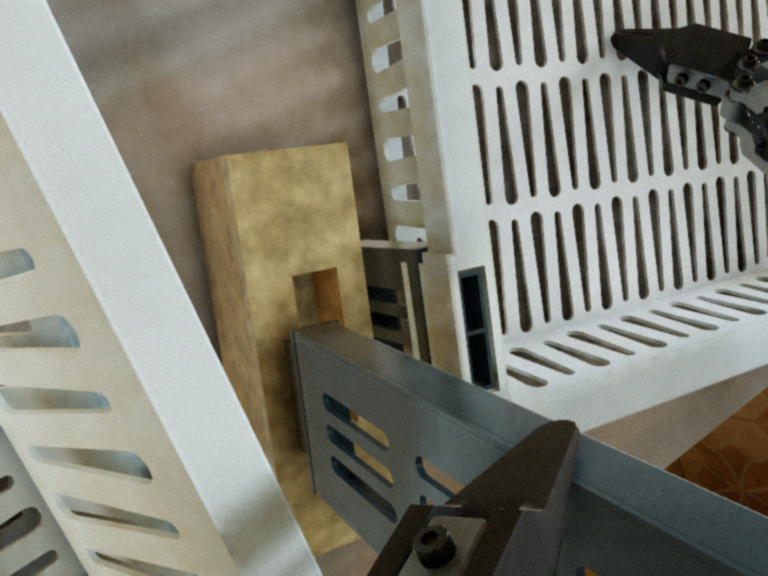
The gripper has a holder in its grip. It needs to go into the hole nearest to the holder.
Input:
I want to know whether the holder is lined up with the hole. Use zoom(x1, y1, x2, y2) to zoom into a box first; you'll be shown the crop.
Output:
zoom(200, 170, 600, 570)
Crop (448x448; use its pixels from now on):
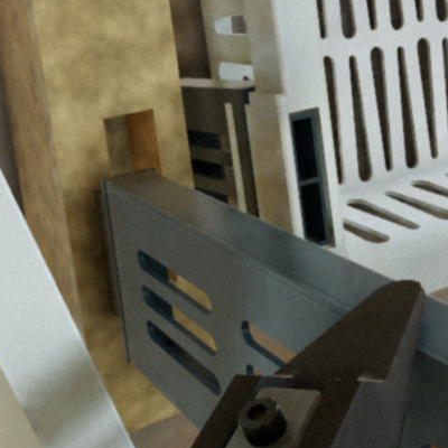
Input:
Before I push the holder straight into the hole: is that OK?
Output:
No. Tilt the holder's rear end 5.9° toward the top of the picture, pivoting on its leading end. Move the holder 15.6 mm toward the top of the picture and 4.3 mm away from the viewer. Then push it straight in.
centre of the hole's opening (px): (141, 202)
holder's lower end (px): (116, 248)
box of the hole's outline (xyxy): [102, 108, 177, 296]
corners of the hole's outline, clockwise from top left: (102, 118), (152, 108), (177, 281), (129, 296)
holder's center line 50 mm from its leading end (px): (186, 298)
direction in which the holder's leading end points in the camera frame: [-0.45, -0.14, 0.88]
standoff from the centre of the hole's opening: 2.0 mm
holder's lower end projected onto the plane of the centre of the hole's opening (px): (113, 247)
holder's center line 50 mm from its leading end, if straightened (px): (198, 280)
